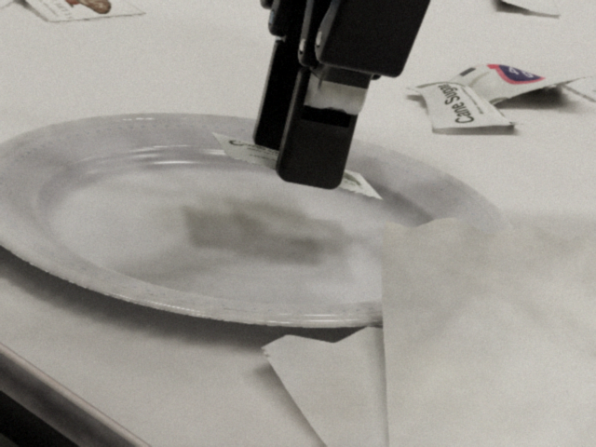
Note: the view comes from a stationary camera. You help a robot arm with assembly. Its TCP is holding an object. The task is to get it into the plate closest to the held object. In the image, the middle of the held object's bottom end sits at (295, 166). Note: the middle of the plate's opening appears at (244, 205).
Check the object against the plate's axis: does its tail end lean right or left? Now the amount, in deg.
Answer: right, 11°
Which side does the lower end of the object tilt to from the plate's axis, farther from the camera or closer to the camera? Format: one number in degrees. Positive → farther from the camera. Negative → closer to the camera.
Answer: -10
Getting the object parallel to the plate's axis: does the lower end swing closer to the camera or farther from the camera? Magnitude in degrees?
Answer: farther, 10°
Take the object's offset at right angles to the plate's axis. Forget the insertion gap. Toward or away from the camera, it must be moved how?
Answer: Away from the camera
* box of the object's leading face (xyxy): [207, 132, 385, 202]
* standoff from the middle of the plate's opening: 18.7 mm
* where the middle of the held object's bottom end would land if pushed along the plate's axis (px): (288, 218)
